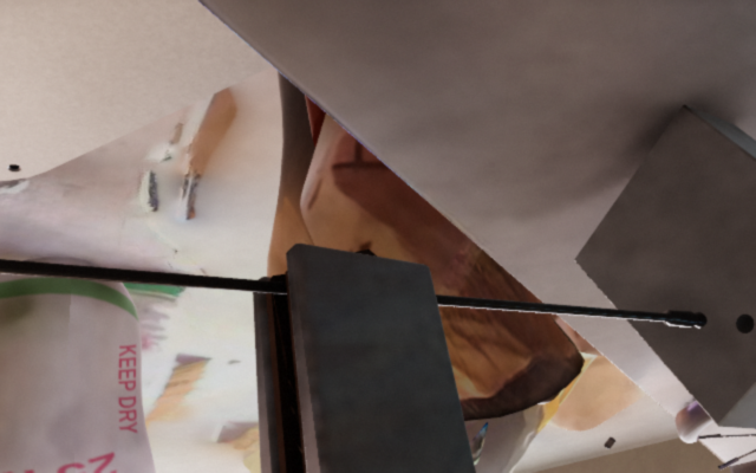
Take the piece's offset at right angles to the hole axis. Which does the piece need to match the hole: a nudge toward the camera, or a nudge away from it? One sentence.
It needs a nudge toward the camera.

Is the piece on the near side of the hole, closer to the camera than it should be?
No

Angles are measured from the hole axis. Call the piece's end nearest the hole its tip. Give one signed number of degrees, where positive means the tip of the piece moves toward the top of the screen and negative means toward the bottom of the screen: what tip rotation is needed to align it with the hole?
-3

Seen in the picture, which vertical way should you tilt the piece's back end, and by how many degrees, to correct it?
Up, 3°
